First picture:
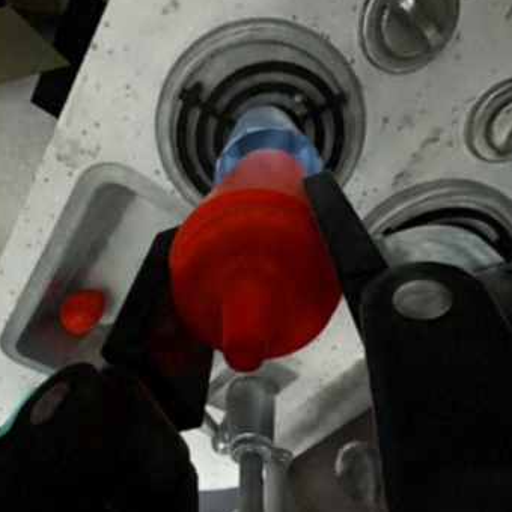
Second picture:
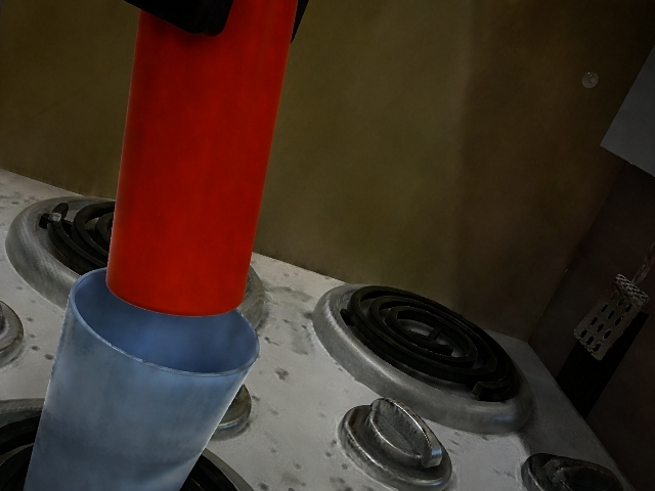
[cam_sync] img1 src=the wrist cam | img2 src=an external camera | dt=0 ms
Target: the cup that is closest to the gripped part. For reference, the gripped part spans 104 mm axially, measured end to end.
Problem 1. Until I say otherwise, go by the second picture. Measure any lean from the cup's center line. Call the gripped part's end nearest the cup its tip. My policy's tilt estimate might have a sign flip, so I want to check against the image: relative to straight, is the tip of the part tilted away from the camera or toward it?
The tip is tilted toward the camera.
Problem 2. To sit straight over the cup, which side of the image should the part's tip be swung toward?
Left
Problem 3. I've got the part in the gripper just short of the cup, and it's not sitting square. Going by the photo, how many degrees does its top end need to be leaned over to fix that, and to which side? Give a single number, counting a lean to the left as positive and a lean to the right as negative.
-11°
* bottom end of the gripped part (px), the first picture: (267, 187)
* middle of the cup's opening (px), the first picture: (269, 181)
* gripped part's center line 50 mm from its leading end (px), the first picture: (262, 224)
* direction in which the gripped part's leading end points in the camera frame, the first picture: [0.09, -0.30, 0.95]
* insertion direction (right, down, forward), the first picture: [0.01, -0.48, 0.87]
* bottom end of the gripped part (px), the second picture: (175, 292)
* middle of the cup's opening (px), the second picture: (168, 317)
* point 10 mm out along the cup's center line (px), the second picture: (181, 283)
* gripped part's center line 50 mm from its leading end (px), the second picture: (206, 88)
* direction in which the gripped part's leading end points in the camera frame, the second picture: [-0.19, 0.95, 0.24]
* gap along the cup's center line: 7.1 mm
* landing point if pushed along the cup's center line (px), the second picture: (166, 317)
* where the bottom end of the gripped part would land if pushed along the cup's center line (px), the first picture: (267, 181)
